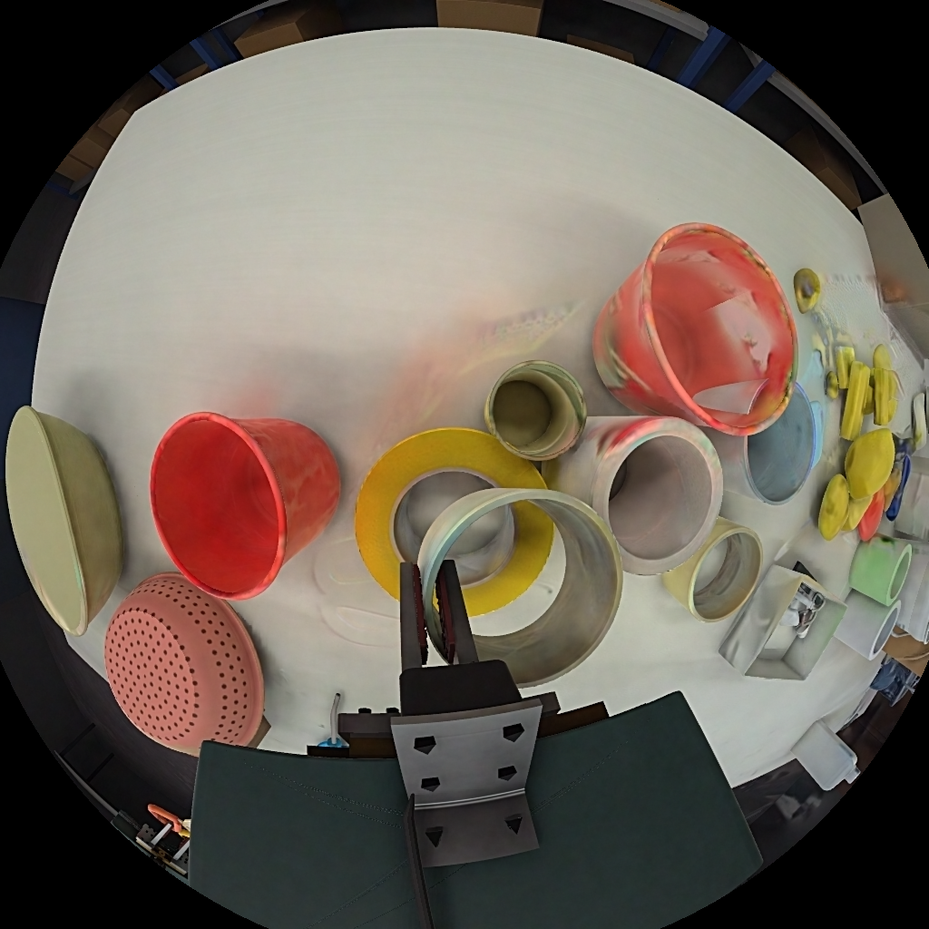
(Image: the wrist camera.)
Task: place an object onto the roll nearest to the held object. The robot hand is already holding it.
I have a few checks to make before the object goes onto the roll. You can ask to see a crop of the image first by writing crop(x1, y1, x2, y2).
crop(280, 280, 780, 780)
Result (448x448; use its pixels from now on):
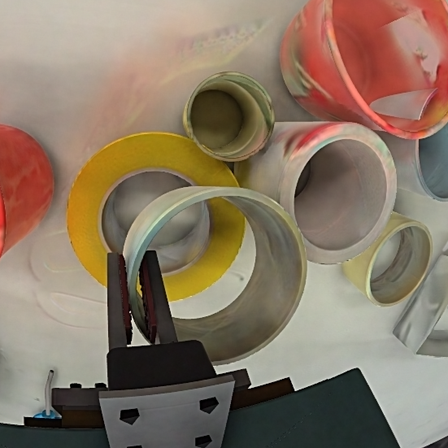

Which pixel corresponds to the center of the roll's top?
[155, 225]

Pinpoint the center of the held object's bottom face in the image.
[196, 258]

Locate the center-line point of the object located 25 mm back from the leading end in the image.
[208, 269]

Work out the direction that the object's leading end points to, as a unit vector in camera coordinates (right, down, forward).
[-0.17, 0.06, 0.98]

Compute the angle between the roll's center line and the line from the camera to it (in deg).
19

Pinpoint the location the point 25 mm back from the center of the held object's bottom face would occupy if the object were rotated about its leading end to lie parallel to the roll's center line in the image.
[199, 277]

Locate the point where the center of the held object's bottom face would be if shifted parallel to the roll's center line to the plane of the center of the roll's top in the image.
[191, 237]

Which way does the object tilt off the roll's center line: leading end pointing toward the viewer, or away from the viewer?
Away

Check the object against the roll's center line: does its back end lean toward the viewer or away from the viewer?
Toward

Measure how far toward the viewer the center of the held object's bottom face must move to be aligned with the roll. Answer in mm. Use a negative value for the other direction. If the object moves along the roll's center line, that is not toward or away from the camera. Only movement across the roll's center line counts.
10.8

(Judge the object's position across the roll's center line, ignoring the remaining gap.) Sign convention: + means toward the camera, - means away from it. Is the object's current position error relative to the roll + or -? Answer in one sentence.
The error is -.
